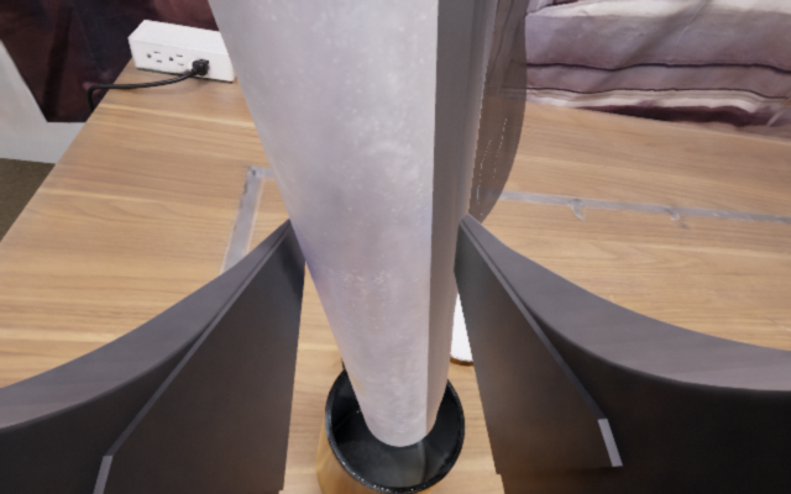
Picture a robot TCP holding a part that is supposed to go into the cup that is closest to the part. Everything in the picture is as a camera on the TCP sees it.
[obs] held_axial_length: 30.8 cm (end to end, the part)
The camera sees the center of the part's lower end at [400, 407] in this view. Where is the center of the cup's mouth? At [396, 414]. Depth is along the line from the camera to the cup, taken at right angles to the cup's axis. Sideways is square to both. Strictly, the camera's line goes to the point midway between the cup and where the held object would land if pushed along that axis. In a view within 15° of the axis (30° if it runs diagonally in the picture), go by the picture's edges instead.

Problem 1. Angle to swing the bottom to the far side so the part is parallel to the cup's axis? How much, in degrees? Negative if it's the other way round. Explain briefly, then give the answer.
Bottom at [400, 407]
50 mm back along its center line: [397, 379]
If it were straight, that would be at [418, 372]
The difference has a component of 15.4 px to the near side
At about 1.7 px/mm, that's 15.4 / 1.7 = 9.1 mm
Its top leans asin(9.1 / 50) = 10° that way, so its bottom points to the far side
So: -10
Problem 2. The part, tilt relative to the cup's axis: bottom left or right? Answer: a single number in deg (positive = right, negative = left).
9
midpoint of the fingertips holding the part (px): [371, 221]
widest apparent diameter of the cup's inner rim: 137 px
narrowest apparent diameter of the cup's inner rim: 127 px
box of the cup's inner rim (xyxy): [330, 354, 460, 487]
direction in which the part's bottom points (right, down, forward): [0.04, 0.59, 0.80]
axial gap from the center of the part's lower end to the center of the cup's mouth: 10.8 mm
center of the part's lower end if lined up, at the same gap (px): [400, 407]
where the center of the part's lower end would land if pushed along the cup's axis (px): [397, 414]
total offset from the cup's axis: 0.2 mm
